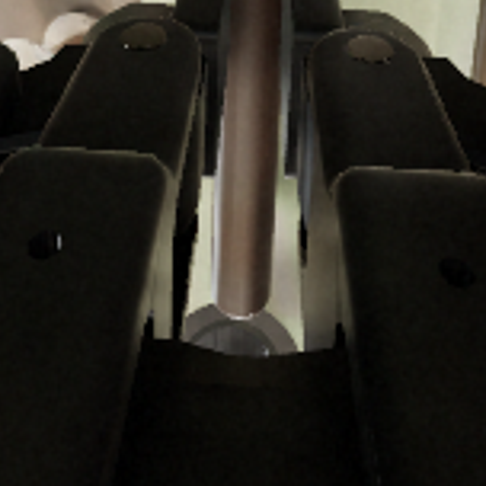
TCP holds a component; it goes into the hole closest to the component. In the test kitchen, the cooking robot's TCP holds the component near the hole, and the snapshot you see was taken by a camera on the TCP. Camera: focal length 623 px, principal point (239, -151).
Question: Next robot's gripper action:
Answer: It's lined up and straight, so push it straight in.
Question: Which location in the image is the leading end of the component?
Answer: (240, 292)
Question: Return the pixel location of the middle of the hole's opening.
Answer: (229, 369)
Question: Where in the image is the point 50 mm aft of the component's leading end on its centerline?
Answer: (249, 65)
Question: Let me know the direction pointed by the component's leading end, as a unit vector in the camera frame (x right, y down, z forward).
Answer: [-0.03, 0.98, 0.22]
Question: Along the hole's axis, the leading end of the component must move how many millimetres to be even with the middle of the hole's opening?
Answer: 18.4 mm
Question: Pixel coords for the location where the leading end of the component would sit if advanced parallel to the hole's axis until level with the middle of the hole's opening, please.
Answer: (239, 364)
